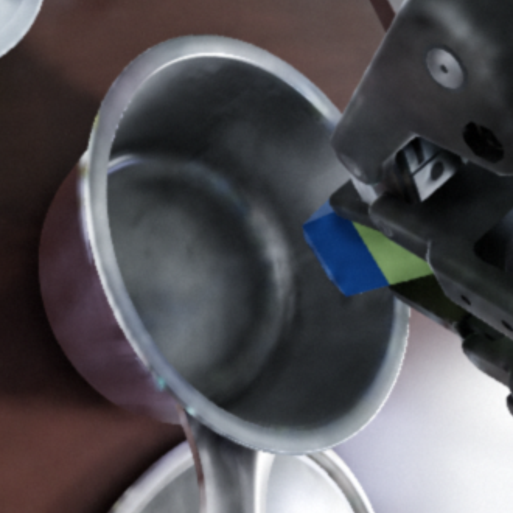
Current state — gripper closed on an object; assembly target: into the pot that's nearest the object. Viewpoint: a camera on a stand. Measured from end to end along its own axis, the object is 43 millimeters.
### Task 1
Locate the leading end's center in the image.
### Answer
(332, 244)

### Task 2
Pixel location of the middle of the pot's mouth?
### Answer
(287, 224)

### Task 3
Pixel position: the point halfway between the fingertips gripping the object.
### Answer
(382, 229)

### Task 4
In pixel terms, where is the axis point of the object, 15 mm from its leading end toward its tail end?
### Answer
(362, 232)

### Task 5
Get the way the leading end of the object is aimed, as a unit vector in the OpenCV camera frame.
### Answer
[-0.69, 0.32, 0.65]

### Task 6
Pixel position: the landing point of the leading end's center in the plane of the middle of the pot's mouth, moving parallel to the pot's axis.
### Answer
(327, 246)

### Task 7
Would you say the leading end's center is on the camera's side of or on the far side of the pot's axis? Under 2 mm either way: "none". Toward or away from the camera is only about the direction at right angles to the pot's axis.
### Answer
far side

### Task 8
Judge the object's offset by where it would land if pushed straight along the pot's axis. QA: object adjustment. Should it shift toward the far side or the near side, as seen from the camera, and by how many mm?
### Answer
Near side, 17.8 mm

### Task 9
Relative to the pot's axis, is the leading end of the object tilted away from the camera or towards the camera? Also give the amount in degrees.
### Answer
towards, 1 deg

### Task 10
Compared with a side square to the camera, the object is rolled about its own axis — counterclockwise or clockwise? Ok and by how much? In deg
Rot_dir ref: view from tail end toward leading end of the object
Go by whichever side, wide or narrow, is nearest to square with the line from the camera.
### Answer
counterclockwise, 18 deg

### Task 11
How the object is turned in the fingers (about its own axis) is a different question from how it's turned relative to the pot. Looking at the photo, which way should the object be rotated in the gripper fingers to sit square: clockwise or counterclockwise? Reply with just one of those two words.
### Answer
counterclockwise

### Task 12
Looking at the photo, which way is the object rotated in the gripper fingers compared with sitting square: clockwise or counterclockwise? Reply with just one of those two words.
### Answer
clockwise
